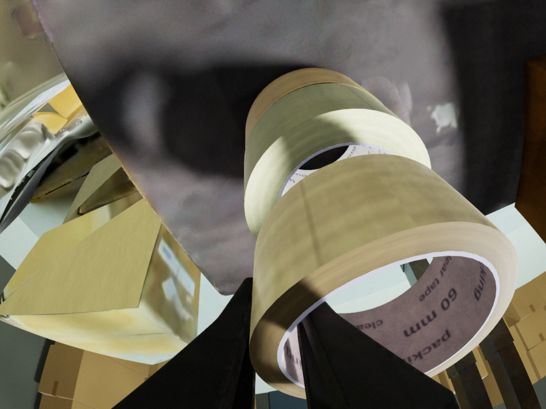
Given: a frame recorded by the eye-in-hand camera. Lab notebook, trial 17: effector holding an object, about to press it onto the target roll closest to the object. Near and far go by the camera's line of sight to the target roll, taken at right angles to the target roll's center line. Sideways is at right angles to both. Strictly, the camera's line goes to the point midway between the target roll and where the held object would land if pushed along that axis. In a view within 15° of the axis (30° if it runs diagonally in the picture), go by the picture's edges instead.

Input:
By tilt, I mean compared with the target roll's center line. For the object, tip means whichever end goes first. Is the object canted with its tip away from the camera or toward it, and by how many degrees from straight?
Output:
Tip away from the camera, 11°
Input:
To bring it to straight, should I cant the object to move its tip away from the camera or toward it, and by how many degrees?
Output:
Tip toward the camera, 11°
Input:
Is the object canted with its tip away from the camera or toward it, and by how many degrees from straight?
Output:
Tip away from the camera, 11°
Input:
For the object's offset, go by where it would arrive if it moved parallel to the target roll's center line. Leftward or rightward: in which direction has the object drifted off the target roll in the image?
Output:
Leftward
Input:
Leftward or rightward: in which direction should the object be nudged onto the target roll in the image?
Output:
Rightward
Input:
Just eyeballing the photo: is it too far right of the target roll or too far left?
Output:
It's too far left.
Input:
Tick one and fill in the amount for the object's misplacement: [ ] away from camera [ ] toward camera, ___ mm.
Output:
Toward camera, 5.4 mm
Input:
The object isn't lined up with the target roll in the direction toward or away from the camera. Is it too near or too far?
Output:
Too near
